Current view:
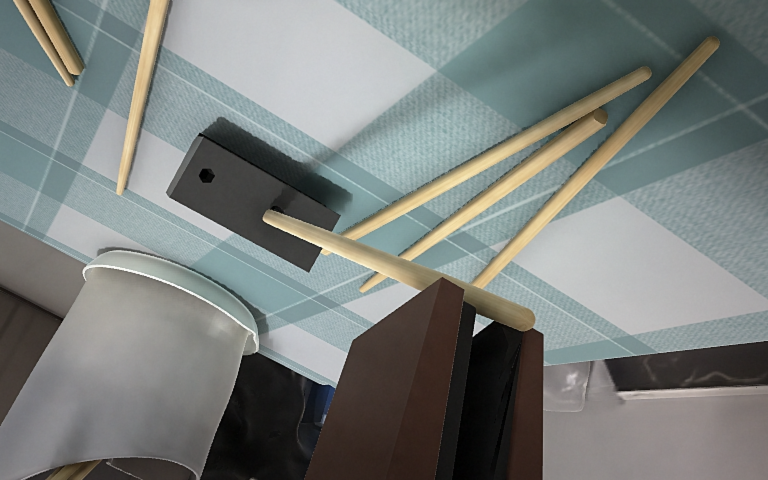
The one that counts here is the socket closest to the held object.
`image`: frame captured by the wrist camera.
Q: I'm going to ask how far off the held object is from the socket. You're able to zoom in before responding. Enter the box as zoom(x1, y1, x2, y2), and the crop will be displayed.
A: zoom(210, 170, 310, 270)
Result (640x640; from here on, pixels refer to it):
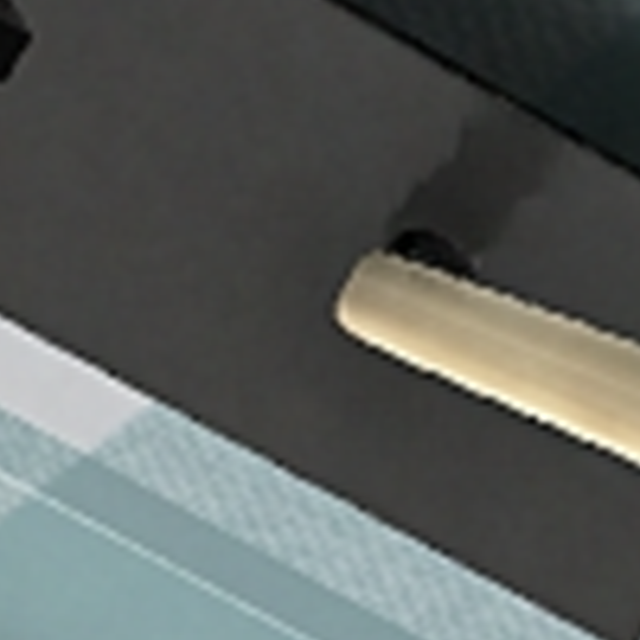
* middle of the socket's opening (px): [425, 284]
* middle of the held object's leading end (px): [384, 301]
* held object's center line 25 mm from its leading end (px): [466, 334]
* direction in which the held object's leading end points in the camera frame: [-0.31, -0.10, 0.95]
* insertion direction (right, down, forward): [-0.30, -0.12, 0.95]
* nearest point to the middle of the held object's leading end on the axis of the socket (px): [433, 289]
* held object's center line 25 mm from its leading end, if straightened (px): [462, 346]
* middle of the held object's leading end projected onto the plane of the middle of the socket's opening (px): [376, 296]

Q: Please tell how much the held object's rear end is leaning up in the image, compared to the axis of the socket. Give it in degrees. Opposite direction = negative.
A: 1.5

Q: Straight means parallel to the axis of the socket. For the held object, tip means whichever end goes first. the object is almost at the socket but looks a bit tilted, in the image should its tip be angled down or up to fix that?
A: its tip should be angled up.

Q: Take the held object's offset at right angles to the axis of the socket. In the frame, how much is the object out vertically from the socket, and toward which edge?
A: 0.6 mm, toward the bottom edge
